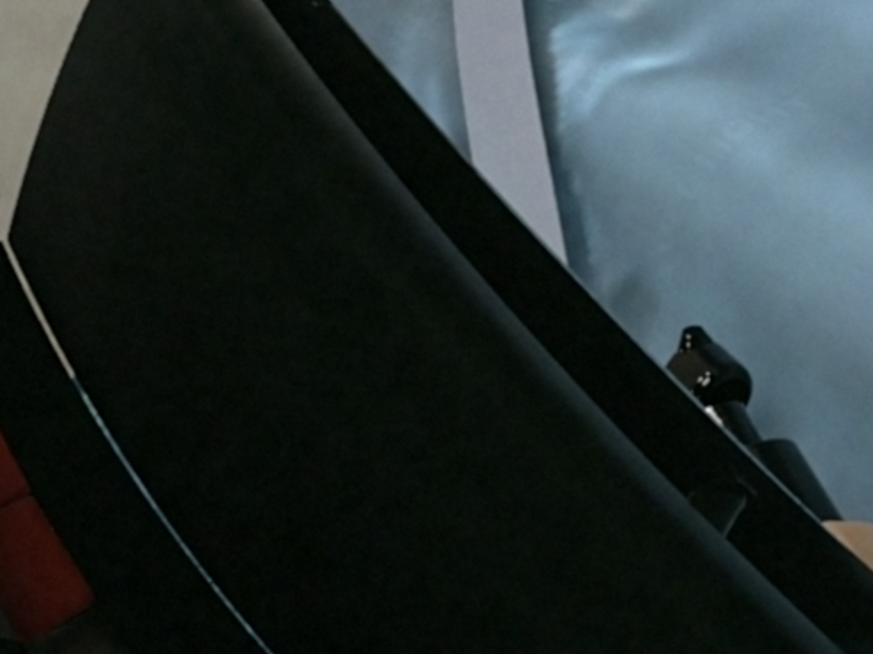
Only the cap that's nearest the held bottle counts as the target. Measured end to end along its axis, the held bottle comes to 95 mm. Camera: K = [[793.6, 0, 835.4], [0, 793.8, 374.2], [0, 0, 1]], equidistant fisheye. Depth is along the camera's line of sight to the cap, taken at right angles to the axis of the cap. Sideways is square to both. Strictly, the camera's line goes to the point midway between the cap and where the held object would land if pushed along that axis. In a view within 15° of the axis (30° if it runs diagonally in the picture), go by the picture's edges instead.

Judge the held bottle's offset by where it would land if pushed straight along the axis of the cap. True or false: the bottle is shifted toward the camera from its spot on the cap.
True
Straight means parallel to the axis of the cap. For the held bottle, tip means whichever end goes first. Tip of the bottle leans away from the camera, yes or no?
No
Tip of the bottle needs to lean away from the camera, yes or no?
Yes
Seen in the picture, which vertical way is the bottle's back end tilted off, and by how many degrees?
Down, 13°
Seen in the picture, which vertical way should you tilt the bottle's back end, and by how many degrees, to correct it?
Up, 13°
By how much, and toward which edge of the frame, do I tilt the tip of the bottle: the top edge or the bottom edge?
13° toward the bottom edge
